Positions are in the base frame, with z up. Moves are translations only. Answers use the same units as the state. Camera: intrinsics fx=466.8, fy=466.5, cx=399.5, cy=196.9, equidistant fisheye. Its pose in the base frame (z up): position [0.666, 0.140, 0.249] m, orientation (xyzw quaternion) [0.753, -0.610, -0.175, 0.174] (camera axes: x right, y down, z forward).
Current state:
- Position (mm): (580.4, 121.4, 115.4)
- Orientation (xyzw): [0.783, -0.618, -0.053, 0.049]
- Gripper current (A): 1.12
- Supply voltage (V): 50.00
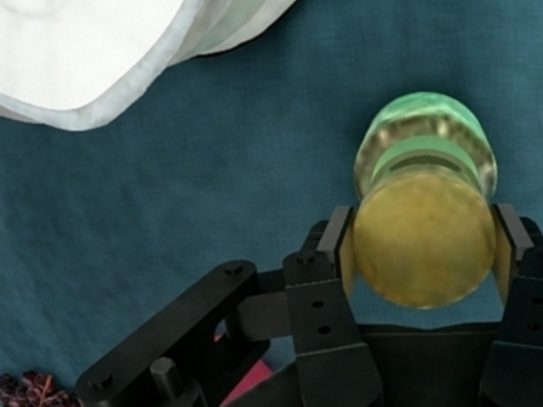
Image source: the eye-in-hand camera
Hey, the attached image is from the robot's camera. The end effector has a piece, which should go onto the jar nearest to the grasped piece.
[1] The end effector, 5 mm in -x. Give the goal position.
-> (575.4, 121.4, 115.4)
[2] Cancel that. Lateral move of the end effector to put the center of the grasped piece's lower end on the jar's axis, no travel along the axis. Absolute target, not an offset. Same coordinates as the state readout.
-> (583.9, 121.7, 115.4)
